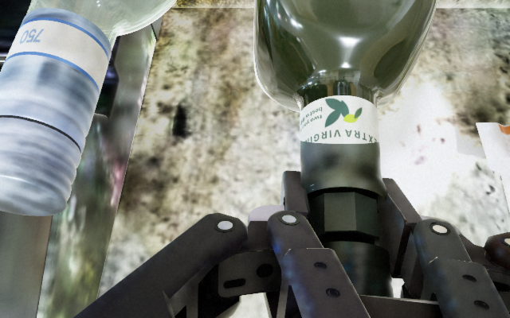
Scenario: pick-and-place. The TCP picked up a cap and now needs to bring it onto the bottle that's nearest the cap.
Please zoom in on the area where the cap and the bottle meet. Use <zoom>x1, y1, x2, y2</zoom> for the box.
<zoom>280, 170, 420, 310</zoom>
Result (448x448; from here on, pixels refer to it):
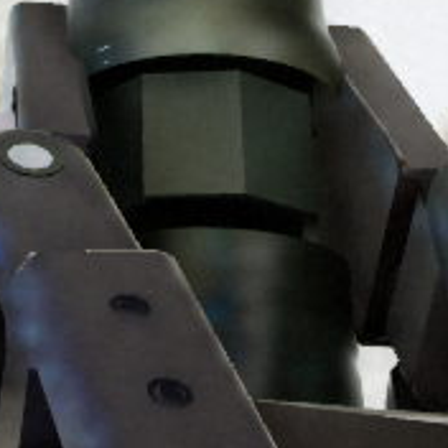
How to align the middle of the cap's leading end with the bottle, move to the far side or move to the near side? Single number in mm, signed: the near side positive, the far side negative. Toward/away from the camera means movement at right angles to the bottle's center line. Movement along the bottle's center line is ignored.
+3.1
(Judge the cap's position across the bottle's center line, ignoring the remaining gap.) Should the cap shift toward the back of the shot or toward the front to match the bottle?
Toward the front
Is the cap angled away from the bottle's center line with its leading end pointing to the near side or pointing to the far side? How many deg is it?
0 deg
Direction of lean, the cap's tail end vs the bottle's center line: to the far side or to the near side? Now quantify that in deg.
0 deg
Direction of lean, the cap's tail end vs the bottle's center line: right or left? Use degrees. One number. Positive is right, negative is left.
0
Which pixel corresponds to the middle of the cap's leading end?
(201, 272)
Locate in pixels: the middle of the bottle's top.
(201, 232)
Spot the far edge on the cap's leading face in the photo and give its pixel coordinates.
(202, 310)
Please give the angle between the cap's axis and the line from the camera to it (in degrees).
74 deg
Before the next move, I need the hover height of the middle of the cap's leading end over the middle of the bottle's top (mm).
3.4 mm
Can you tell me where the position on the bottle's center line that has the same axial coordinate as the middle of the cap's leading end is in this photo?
(202, 263)
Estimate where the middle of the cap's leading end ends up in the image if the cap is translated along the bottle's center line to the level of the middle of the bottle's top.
(199, 241)
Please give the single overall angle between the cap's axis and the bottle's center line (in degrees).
0 deg
